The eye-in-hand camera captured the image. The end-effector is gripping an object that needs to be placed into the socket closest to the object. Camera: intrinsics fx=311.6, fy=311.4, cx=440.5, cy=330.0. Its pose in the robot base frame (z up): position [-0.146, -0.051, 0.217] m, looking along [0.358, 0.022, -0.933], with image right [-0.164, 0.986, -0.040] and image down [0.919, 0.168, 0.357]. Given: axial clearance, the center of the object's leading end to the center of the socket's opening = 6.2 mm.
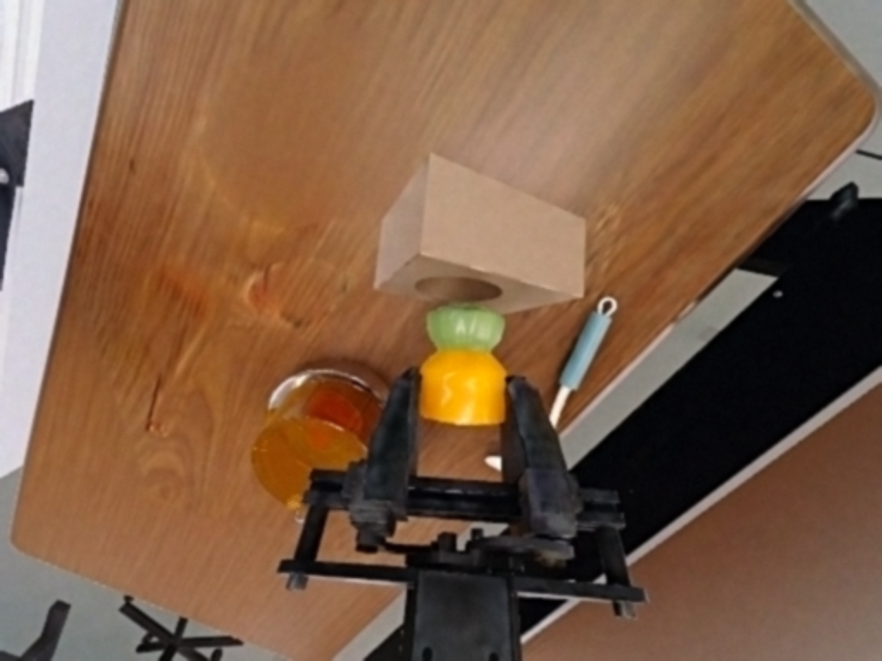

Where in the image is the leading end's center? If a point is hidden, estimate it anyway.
[467, 305]
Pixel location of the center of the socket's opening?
[457, 290]
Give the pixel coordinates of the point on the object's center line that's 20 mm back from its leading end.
[464, 351]
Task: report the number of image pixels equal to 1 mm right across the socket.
2.3
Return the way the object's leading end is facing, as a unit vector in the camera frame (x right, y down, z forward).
[0.08, -0.99, 0.11]
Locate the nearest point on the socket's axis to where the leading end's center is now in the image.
[456, 304]
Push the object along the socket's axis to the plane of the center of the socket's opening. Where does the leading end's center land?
[468, 291]
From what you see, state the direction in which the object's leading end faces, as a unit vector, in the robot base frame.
[-0.89, -0.09, -0.46]
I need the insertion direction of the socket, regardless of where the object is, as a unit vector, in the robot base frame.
[-0.87, -0.08, -0.49]
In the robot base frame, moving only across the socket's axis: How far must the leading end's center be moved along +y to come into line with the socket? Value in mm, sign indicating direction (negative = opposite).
-5
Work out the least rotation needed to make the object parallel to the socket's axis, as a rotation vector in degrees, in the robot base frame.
[1, -2, -1]
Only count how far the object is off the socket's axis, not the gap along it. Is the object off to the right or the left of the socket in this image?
The right
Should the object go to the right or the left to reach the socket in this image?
The left
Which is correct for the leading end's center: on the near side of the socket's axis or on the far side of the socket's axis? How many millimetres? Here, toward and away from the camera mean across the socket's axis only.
Unclear from this view: probably between 5 mm to the near side and 6 mm to the far side. I'd look again from closer, or from another side.
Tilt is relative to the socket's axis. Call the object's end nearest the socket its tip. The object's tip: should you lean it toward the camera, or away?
away
